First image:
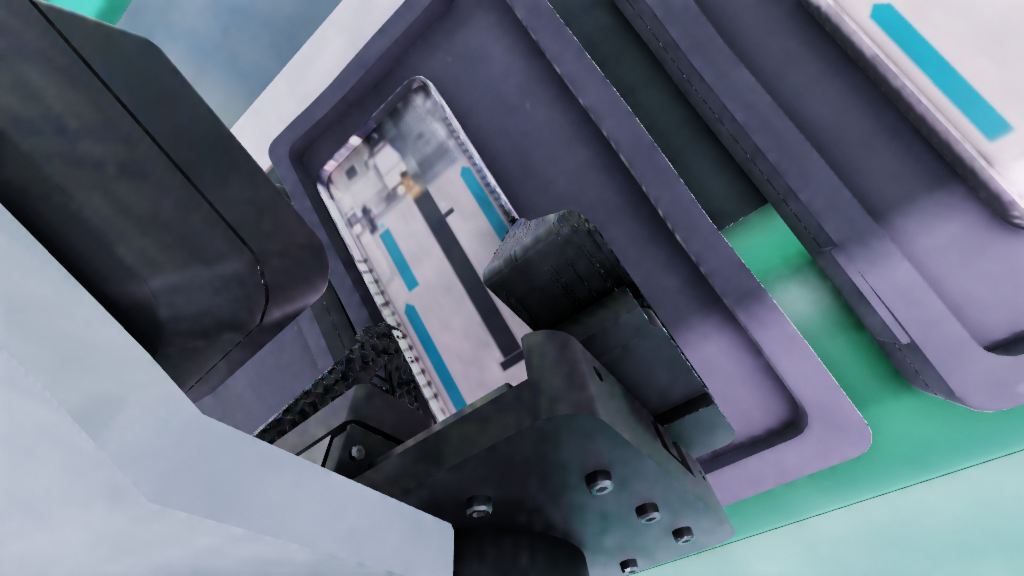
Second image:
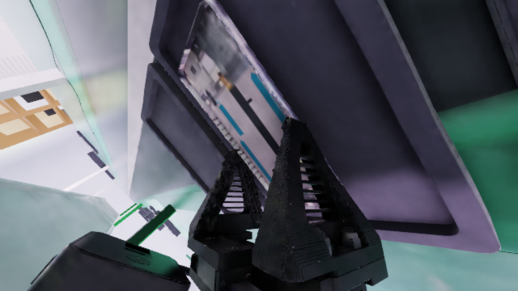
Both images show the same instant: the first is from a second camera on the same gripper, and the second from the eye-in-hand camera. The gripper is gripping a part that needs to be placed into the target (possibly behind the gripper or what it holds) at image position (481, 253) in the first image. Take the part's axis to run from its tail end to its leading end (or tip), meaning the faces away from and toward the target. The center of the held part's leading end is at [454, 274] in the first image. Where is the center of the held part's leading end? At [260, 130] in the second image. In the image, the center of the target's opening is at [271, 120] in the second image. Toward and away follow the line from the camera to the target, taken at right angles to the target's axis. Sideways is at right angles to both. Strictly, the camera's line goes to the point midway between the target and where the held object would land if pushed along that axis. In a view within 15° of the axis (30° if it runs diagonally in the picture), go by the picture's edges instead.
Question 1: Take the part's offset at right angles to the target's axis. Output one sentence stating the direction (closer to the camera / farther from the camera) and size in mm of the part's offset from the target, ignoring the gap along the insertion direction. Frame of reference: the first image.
The part is 10.1 mm farther from the camera.
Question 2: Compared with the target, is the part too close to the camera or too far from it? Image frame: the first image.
Too far
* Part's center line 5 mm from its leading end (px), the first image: [449, 274]
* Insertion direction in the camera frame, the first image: [0.34, 0.00, 0.94]
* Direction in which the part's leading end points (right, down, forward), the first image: [0.35, 0.00, 0.94]
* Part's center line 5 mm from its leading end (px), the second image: [256, 133]
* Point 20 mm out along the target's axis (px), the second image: [257, 133]
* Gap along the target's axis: 2.4 mm
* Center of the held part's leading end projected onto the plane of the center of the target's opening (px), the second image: [261, 128]
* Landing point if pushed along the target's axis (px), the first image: [457, 275]
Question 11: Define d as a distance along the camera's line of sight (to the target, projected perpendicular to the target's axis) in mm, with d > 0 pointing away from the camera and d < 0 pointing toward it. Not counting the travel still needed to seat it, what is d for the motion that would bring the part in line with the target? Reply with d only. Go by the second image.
-15.0
